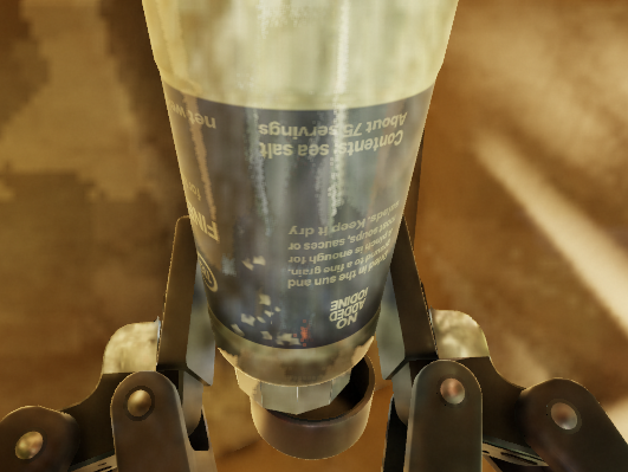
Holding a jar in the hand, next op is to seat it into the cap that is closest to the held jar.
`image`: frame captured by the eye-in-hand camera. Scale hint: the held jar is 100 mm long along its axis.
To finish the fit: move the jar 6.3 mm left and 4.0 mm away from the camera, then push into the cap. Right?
Not yet. That move goes the wrong way. Tilt the jar's back end 7.9 degrees away from the camera, pivoting on its leading end. Shift the jar 6.3 mm right and 4.0 mm away from the camera. Then slide it straight in.
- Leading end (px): (292, 358)
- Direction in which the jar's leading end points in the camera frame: [-0.01, 0.73, 0.69]
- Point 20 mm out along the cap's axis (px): (313, 326)
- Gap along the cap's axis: 9.6 mm
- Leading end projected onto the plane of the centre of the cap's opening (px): (292, 378)
